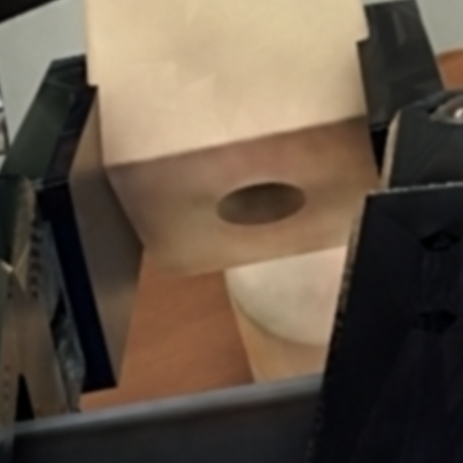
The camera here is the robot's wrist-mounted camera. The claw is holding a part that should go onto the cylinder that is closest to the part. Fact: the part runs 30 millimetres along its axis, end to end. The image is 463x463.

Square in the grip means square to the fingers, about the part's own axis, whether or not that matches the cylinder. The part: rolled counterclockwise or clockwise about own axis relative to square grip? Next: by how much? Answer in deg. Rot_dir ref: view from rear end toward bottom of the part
0.9 deg counterclockwise
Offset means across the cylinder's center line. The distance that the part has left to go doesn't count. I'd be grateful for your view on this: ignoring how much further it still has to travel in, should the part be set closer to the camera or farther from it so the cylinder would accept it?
farther
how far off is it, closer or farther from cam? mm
closer, 4.5 mm
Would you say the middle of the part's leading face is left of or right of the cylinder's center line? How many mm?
4.7 mm left
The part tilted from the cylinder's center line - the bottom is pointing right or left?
right
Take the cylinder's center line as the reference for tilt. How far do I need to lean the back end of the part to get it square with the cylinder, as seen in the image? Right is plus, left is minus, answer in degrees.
4.0°
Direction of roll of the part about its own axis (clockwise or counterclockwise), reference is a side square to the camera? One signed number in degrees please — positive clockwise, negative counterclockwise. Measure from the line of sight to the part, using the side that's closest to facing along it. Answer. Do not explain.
9.9
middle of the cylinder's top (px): (318, 245)
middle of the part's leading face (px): (267, 153)
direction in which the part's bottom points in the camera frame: [0.16, 0.60, 0.78]
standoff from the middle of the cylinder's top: 41.0 mm
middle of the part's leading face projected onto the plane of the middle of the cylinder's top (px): (291, 280)
